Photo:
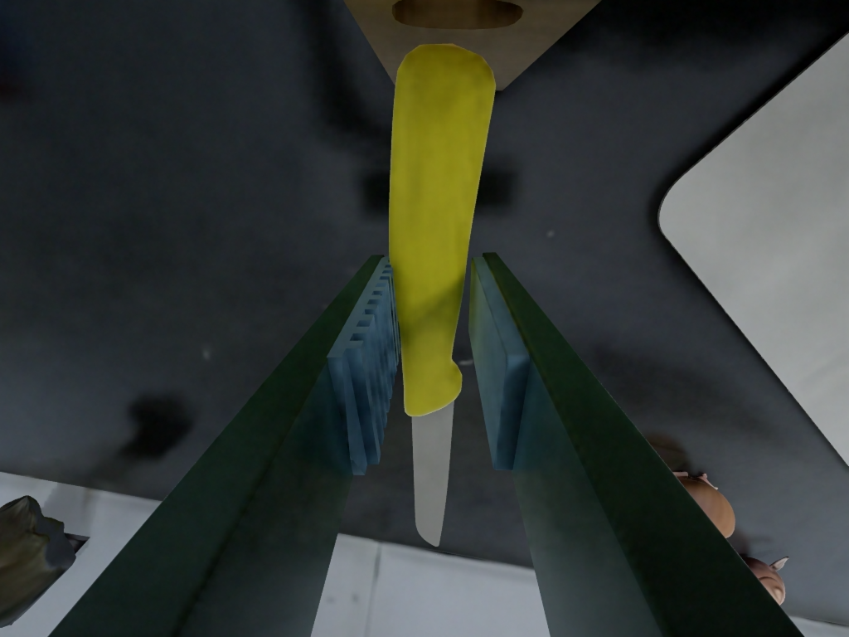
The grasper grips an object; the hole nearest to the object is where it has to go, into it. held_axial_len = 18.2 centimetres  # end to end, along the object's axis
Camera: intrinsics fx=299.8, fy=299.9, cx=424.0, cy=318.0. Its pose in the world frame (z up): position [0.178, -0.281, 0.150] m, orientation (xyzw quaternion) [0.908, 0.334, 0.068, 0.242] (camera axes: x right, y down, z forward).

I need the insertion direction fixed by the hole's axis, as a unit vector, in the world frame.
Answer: [-0.63, 0.78, 0.00]
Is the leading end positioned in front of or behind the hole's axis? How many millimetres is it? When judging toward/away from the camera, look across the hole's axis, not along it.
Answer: 2.0 mm in front
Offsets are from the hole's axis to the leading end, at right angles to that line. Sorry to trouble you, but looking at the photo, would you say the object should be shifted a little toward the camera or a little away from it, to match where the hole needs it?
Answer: away
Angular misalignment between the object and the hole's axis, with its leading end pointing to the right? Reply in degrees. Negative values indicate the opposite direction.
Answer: 1.0
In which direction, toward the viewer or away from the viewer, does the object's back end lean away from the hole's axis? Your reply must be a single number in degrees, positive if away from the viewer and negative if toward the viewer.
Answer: -0.1
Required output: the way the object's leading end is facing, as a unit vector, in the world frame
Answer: [-0.61, 0.79, 0.00]
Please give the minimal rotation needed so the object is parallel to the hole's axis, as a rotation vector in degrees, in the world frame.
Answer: [0, 0, 1]
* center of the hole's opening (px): (456, 15)
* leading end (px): (443, 43)
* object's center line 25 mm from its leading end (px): (436, 190)
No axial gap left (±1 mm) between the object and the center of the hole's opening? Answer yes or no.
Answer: no
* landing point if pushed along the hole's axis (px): (445, 10)
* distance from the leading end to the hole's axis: 2.9 mm
